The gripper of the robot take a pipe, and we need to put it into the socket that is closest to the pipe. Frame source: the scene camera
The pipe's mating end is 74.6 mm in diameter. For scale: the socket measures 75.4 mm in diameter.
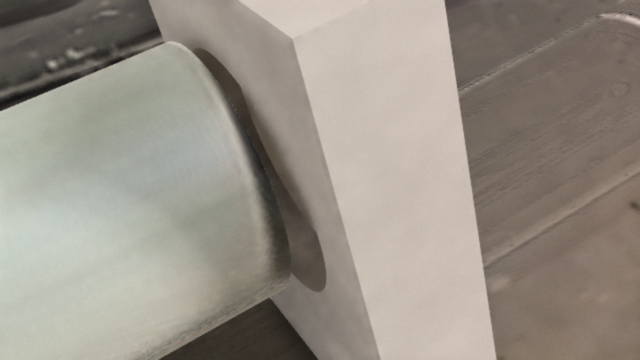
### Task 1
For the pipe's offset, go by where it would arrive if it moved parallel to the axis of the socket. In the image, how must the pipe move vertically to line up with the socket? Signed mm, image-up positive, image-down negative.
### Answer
-5.1 mm

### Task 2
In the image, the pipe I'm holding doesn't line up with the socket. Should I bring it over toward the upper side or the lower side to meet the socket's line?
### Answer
lower

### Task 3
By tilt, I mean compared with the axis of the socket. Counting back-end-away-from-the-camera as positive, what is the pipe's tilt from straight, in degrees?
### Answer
-5 degrees

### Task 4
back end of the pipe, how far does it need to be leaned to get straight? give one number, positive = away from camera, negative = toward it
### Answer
+5°

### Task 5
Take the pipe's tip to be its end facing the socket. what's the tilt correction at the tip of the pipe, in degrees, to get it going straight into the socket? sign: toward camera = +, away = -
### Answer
+5°
